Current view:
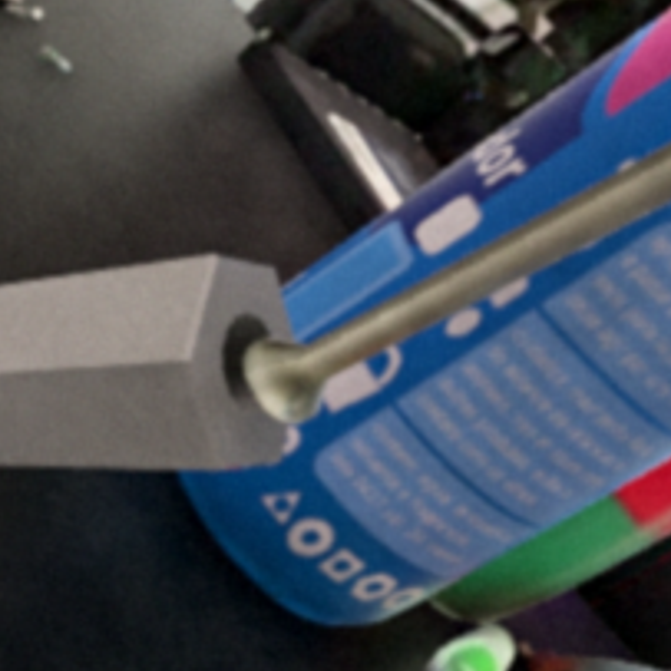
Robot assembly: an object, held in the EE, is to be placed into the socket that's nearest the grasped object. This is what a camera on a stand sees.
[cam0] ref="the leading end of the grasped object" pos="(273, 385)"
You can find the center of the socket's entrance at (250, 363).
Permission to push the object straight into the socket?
Not yet. Tilt the object's back end 24° down in the image and 2° farther from the camera, pivoting on its leading end. Move the object 1.8 mm up in the image and 1.0 mm farther from the camera. Then push it straight in.
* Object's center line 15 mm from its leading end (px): (456, 289)
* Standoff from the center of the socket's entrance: 2.4 mm
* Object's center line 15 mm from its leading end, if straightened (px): (483, 376)
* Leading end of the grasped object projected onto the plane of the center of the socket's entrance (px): (245, 386)
